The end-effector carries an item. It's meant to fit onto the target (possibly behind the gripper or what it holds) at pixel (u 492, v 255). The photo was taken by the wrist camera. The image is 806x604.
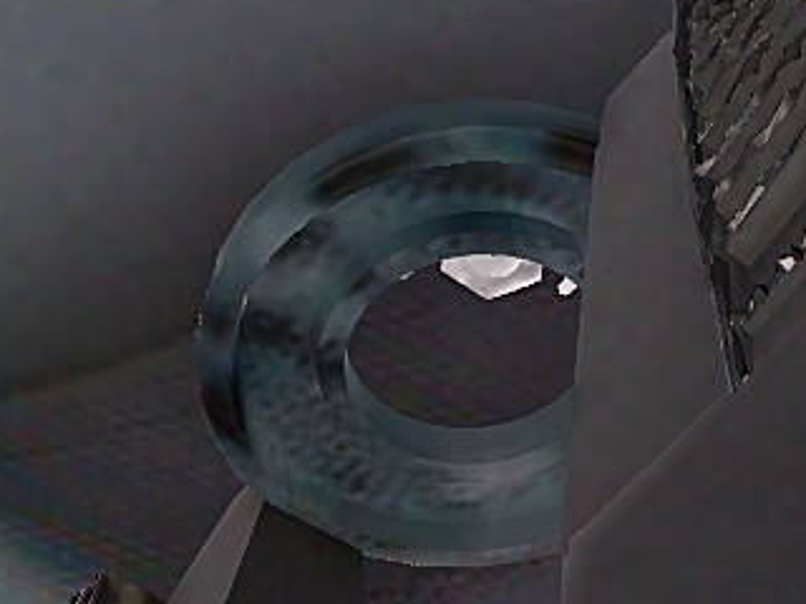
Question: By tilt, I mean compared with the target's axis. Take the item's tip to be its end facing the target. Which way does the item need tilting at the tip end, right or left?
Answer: Right
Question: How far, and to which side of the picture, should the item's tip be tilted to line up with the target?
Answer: 7° to the right
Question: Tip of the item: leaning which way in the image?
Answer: Left
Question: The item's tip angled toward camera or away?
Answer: toward
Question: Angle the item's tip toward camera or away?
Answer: away
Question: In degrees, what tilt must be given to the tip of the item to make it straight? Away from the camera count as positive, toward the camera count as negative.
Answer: +6°
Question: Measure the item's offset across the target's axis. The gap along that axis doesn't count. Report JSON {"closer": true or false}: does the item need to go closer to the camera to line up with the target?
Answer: {"closer": true}
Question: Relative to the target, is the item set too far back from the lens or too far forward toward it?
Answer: Too far back from the lens, 5.0 mm.
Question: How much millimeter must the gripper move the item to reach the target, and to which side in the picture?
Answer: 1.1 mm to the right
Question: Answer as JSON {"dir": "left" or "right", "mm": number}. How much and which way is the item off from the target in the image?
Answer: {"dir": "left", "mm": 1.1}
